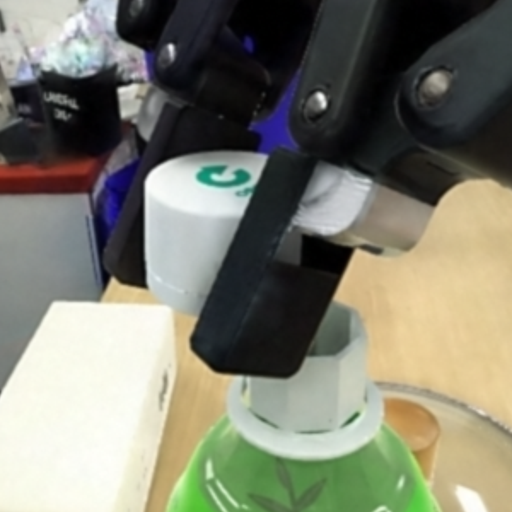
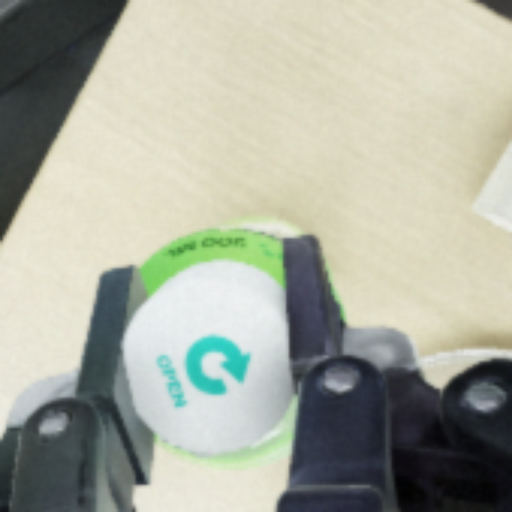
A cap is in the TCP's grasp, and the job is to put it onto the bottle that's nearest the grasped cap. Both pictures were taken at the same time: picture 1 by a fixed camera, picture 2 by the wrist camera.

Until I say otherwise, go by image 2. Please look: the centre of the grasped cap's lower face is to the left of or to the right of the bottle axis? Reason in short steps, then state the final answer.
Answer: Leading end at (222, 339), bottle at (202, 399)
Gap along the axis ≈ 12.1 mm
Pushed straight on, it lands at (228, 329)
Its miss has a component of 25.4 px to the right
Scale that way ≈ 4.94 px/mm
Offset = 25.4 / 4.94 = 5.1 mm
=> Right
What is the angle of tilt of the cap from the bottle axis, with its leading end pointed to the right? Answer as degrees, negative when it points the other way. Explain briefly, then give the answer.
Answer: Leading end at (222, 339)
20 mm back along its center line: (208, 366)
If it were straight, that would be at (211, 359)
The difference has a component of 2.4 px to the left
At about 6.13 px/mm, that's 2.4 / 6.13 = 0.4 mm
Its back end leans asin(0.4 / 20) = 1° that way, so its leading end points to the right
=> 1
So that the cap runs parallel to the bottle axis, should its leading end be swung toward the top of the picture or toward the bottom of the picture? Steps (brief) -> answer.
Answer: Leading end at (222, 339)
20 mm back along its center line: (208, 366)
If it were straight, that would be at (211, 359)
The difference has a component of 6.4 px toward the bottom of the picture
At about 6.09 px/mm, that's 6.4 / 6.09 = 1.1 mm
Its back end leans asin(1.1 / 20) = 3° that way, so its leading end points toward the top of the picture
=> Down
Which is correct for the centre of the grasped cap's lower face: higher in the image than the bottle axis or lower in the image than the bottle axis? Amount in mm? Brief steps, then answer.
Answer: Leading end at (222, 339), bottle at (202, 399)
Gap along the axis ≈ 12.1 mm
Pushed straight on, it lands at (228, 329)
Its miss has a component of 71.0 px toward the top of the picture
Scale that way ≈ 4.9 px/mm
Offset = 71.0 / 4.9 = 14.5 mm
=> 14.5 mm higher
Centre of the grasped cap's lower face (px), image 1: (225, 278)
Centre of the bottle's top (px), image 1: (304, 325)
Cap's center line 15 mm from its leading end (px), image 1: (226, 206)
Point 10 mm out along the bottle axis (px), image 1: (305, 282)
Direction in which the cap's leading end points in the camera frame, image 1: [0.00, 0.90, 0.45]
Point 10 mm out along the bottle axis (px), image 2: (196, 412)
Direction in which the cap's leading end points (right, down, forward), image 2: [0.15, -0.14, 0.98]
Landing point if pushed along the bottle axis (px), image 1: (227, 330)
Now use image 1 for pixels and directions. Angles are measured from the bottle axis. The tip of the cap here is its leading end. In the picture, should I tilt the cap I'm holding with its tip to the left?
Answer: No
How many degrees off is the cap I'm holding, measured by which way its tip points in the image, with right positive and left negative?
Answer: -3°
